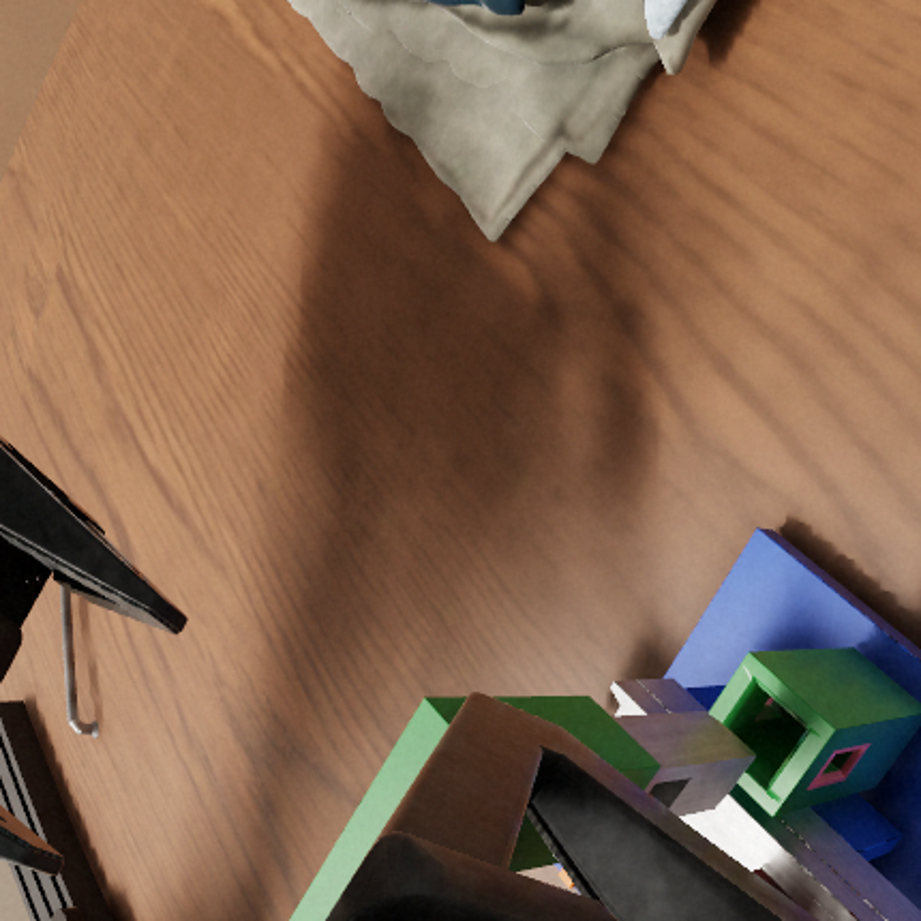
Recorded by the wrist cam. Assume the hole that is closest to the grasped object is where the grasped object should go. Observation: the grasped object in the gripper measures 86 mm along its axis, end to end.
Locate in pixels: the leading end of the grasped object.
x=723, y=758

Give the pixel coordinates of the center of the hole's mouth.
x=760, y=734

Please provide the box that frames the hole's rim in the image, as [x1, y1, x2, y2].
[714, 679, 809, 789]

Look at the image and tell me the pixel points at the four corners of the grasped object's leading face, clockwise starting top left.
x=718, y=717, x=760, y=754, x=727, y=799, x=687, y=761

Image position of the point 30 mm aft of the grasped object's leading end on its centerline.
x=644, y=769

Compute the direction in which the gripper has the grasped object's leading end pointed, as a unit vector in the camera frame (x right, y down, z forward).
[0.55, 0.14, 0.82]

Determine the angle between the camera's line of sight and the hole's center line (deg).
31 deg

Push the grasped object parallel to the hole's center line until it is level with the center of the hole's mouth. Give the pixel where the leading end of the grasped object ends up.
x=756, y=752

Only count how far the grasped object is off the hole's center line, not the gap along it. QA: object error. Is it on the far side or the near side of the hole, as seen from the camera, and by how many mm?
Far side, 1.7 mm

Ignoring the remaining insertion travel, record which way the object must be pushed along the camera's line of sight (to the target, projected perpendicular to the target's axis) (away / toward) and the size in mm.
Toward, 1.7 mm

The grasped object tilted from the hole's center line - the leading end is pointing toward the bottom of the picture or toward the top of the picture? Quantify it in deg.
Down, 1 deg

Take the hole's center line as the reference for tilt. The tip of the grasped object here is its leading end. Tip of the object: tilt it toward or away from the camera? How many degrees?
Toward, 5°
